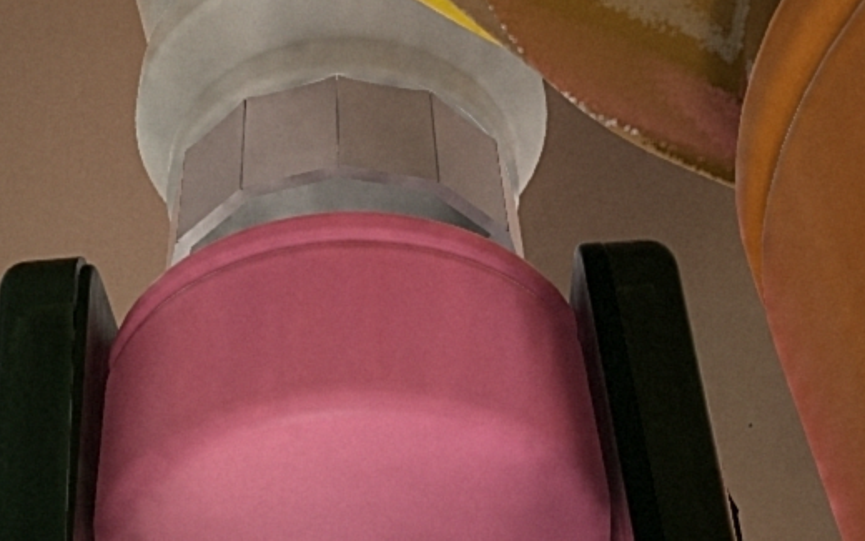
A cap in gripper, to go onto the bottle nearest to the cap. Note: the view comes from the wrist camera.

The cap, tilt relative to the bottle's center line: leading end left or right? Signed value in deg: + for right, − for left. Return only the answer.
-1
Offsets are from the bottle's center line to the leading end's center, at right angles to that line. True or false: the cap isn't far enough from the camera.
True
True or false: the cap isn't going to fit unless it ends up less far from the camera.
False
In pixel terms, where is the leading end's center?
(348, 379)
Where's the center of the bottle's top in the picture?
(345, 301)
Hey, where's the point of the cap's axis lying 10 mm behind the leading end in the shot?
(351, 478)
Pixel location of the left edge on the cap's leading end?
(109, 386)
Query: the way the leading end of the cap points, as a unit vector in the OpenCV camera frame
[-0.01, -0.64, 0.76]
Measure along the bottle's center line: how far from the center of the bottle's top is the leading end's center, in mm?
14.0 mm
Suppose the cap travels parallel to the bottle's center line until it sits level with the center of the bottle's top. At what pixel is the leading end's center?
(345, 257)
